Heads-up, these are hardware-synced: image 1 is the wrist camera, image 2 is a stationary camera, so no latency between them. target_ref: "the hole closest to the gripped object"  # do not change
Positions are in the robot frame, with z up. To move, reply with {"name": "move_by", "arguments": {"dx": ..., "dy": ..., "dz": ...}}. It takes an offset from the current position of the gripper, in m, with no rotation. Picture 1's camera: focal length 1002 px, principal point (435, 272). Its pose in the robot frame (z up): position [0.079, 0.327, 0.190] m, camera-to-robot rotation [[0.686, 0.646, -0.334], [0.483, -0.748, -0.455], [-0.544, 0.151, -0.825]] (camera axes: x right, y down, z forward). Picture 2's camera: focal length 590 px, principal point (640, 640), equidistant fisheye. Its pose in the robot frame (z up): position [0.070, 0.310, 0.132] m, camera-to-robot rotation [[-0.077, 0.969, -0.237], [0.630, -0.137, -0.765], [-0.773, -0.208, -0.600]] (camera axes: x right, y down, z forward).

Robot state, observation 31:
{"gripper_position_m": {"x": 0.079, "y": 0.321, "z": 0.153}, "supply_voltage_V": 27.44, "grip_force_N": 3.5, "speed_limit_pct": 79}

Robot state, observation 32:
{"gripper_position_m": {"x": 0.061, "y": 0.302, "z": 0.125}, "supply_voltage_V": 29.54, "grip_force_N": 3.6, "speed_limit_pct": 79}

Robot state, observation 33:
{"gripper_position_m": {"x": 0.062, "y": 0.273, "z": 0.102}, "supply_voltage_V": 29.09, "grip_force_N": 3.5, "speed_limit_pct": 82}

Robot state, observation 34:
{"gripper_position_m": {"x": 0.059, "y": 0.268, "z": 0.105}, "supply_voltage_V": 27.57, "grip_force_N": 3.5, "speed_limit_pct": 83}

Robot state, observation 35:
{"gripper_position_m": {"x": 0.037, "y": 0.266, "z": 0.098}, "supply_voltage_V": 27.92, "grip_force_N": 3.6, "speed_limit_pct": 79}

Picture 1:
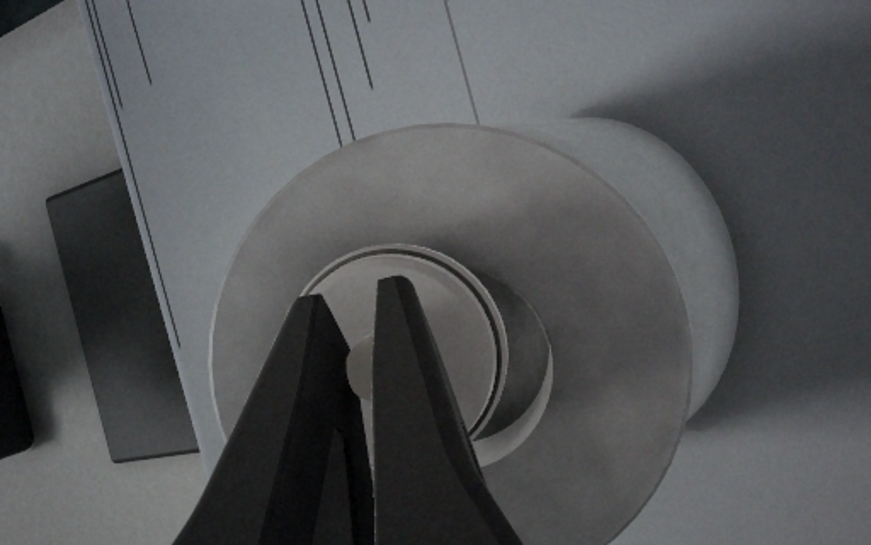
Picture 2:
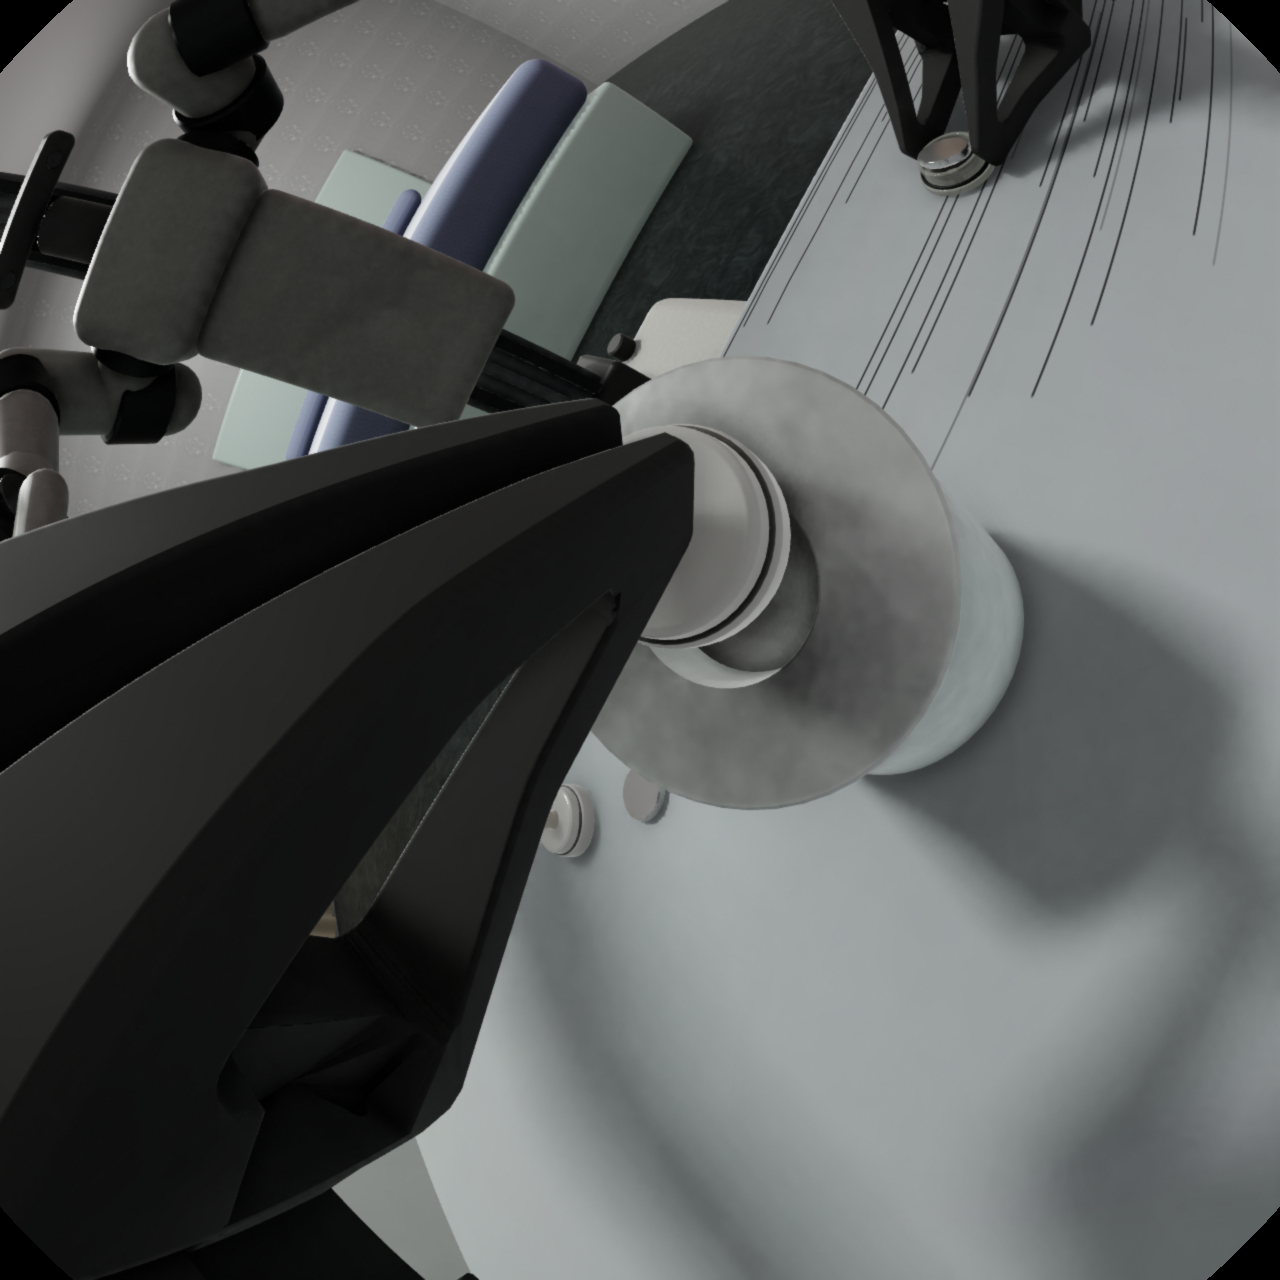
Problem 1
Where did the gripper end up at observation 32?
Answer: {"x": 0.061, "y": 0.302, "z": 0.125}
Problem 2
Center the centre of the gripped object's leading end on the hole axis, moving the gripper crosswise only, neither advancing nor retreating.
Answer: {"name": "move_by", "arguments": {"dx": 0.006, "dy": 0.000, "dz": -0.003}}
